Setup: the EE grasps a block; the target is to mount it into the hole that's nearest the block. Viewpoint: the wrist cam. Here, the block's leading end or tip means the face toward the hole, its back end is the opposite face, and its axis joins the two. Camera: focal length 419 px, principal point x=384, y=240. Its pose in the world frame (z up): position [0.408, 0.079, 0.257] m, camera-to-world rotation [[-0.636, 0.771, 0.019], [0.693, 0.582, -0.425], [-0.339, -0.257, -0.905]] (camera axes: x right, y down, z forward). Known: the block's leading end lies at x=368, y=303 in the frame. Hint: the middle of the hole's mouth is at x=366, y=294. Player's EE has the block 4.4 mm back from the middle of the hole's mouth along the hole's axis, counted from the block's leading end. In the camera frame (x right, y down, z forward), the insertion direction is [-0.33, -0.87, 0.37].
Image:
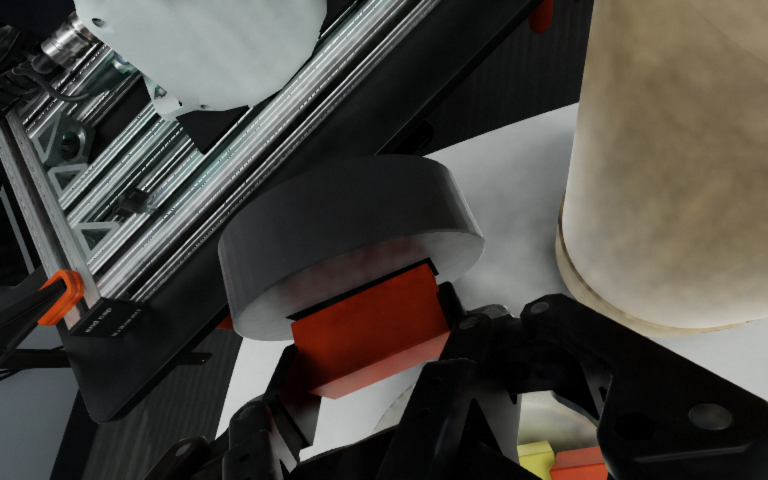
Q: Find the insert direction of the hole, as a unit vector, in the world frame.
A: [-0.46, -0.89, 0.00]
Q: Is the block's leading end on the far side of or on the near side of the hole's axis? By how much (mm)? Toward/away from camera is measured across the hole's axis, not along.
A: 2.2 mm to the near side
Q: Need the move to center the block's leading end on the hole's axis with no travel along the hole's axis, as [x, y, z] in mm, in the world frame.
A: [0.3, -0.2, -2.2]
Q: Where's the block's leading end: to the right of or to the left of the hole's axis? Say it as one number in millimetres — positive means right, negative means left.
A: -0.4
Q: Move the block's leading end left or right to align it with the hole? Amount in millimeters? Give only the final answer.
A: 0.4 mm right
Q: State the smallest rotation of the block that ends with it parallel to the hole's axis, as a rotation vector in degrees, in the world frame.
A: [-8, 4, -3]
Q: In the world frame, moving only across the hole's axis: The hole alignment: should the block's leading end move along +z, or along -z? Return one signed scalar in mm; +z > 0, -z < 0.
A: -2.2
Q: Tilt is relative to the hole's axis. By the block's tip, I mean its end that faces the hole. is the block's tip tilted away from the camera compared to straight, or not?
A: yes
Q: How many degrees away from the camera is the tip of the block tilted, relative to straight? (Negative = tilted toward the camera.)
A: 9°
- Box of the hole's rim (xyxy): [284, 256, 439, 326]
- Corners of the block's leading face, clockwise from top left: x=289, y=323, x=426, y=261, x=439, y=285, x=318, y=338
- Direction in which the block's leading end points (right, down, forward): [-0.31, -0.80, 0.52]
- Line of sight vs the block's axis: 66°
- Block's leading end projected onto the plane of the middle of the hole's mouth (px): x=364, y=293
